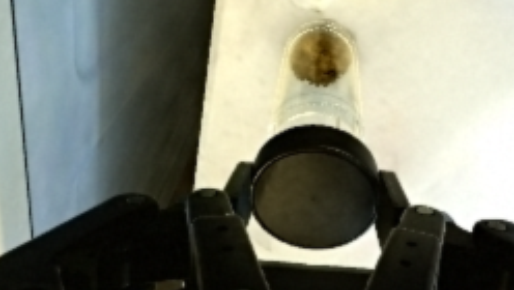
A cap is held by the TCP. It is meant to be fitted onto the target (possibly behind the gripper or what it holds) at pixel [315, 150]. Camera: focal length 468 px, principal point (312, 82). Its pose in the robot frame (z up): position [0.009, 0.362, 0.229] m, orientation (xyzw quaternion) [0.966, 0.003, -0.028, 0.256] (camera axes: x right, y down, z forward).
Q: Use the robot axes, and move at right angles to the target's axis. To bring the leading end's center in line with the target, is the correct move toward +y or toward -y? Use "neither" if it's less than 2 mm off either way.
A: -y
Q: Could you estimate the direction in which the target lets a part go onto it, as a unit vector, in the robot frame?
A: [0.00, 0.00, -1.00]
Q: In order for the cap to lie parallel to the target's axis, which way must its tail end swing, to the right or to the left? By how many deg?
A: 0 degrees
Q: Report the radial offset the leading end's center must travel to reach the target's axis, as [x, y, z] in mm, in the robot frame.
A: [-1.8, -11.3, 0.0]
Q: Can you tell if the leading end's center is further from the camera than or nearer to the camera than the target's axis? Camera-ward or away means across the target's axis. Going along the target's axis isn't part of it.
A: nearer
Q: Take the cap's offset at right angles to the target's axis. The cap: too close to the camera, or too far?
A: Too close
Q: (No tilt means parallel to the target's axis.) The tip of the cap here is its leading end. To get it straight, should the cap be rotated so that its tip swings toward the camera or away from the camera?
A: Toward the camera
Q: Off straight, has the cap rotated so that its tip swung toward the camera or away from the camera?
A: Away from the camera
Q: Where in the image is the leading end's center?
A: (315, 177)
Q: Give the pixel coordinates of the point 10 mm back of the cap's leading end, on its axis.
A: (314, 194)
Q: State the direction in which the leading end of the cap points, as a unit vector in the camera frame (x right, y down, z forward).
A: [0.04, -0.45, 0.89]
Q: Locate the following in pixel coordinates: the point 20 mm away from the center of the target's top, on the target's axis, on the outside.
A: (312, 179)
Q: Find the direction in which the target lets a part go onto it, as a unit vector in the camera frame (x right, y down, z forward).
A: [0.06, -0.49, 0.87]
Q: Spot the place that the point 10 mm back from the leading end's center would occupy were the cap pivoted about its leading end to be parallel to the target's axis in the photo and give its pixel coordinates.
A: (314, 195)
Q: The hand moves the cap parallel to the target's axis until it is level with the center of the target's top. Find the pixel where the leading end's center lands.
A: (319, 131)
